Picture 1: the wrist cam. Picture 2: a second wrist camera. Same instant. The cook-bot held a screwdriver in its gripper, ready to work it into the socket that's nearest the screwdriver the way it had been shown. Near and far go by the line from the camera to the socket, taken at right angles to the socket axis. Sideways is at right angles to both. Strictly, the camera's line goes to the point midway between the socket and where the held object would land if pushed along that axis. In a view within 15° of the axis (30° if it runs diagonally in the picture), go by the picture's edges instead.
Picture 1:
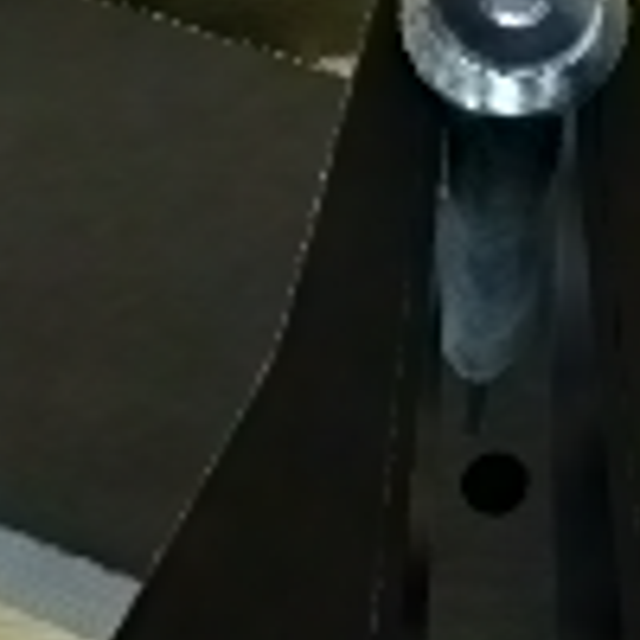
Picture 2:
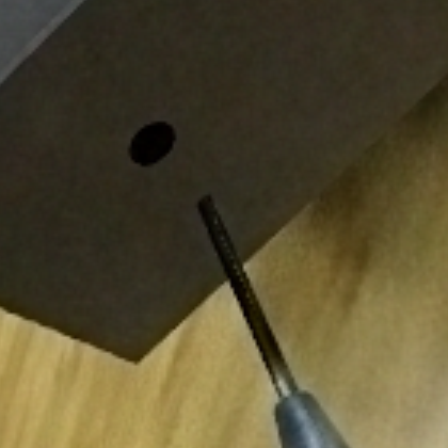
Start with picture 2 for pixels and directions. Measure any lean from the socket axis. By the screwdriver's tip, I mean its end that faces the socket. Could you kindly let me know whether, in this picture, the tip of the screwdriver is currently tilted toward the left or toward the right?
The tip is tilted toward the right.

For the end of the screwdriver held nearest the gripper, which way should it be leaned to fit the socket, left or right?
right
